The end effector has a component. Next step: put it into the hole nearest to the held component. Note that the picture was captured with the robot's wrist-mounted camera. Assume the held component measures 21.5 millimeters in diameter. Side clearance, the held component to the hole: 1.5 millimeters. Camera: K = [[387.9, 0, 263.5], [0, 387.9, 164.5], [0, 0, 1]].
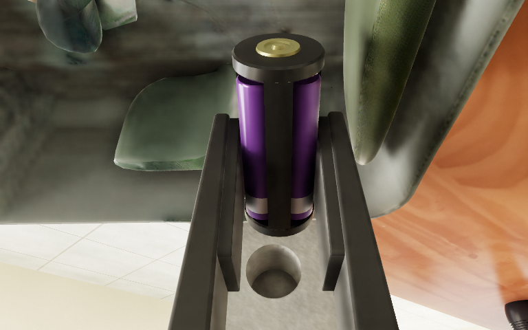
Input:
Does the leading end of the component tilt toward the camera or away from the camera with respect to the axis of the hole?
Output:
toward
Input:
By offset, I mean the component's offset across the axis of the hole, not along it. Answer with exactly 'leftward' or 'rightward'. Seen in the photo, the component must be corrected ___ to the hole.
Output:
leftward
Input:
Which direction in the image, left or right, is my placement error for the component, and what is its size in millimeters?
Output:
Right, 2.8 mm
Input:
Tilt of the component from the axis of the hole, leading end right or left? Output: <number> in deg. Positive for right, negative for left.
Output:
-0.7
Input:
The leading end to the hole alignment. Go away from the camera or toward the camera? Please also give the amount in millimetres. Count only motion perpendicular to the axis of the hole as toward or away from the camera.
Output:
away, 2.0 mm
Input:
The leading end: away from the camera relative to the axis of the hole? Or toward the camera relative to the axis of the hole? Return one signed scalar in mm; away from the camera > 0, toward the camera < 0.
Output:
-2.0
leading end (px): (279, 212)
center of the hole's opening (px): (273, 270)
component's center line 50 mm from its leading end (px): (278, 60)
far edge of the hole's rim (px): (272, 244)
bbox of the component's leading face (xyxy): [245, 189, 313, 238]
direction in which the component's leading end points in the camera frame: [0.03, 0.79, 0.61]
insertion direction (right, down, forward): [0.04, 0.58, 0.82]
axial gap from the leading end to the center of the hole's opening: 57.0 mm
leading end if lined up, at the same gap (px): (270, 206)
